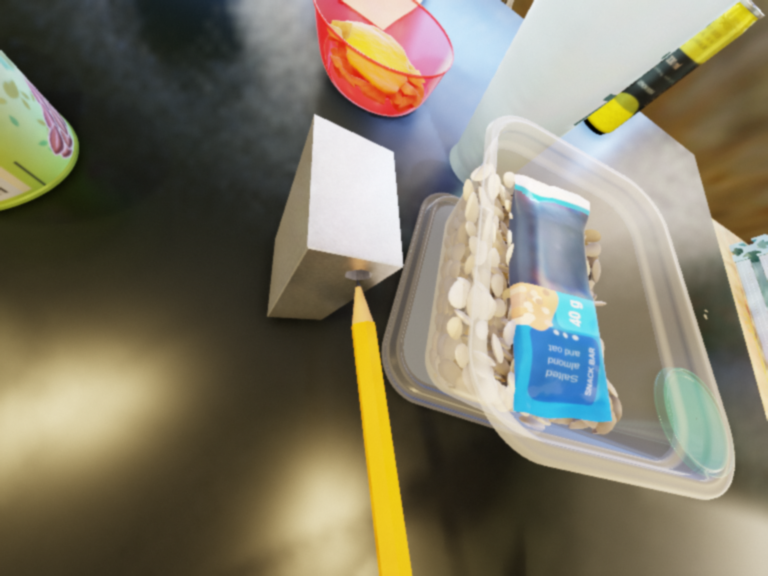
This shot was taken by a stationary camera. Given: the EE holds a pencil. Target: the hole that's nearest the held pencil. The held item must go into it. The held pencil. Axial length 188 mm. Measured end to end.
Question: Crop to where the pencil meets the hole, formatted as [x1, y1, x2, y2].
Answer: [300, 240, 430, 370]
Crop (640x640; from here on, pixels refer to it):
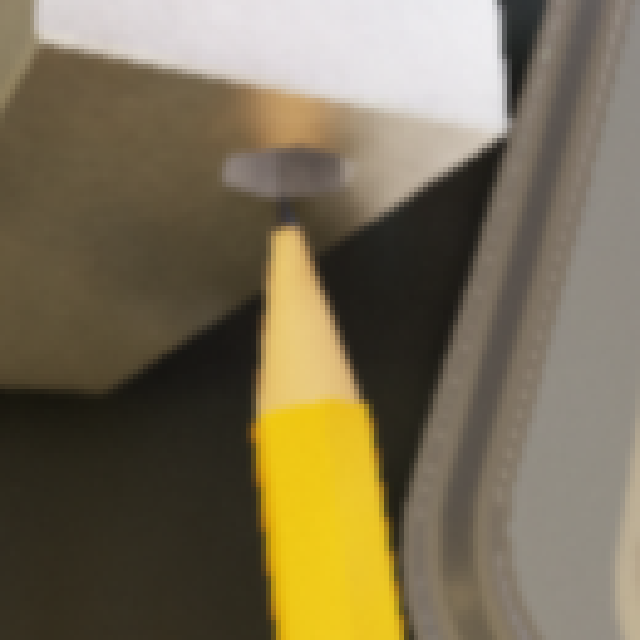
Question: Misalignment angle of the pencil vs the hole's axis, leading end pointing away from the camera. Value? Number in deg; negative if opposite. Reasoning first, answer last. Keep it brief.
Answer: If it were straight, the pencil would be seen about 69° from end-on
It's seen about 66° from end-on
Its back end leans 69 - 66 = 3° nearer to the camera, so its leading end points further from the camera
=> +3
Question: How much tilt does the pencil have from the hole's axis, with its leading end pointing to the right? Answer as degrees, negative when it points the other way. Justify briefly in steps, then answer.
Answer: Leading end at (281, 195)
20 mm back along its center line: (318, 476)
If it were straight, that would be at (287, 482)
The difference has a component of 30.7 px to the right
At about 15.51 px/mm, that's 30.7 / 15.51 = 2.0 mm
Its back end leans asin(2.0 / 20) = 6° that way, so its leading end points to the left
=> -6
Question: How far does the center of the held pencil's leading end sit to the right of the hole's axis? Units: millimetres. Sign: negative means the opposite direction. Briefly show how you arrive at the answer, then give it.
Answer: Leading end at (281, 195), hole at (289, 173)
Gap along the axis ≈ 0.7 mm
Pushed straight in, it lands at (281, 186)
Its miss has a component of 7.8 px to the left
Scale that way ≈ 14.41 px/mm
Offset = 7.8 / 14.41 = 0.5 mm
=> -0.5
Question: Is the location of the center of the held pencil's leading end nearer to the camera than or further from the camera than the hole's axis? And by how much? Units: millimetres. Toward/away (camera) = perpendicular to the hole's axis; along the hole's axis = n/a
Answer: 2.5 mm further
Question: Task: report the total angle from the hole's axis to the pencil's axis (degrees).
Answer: 7
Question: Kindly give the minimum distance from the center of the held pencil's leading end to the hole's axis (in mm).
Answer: 2.5
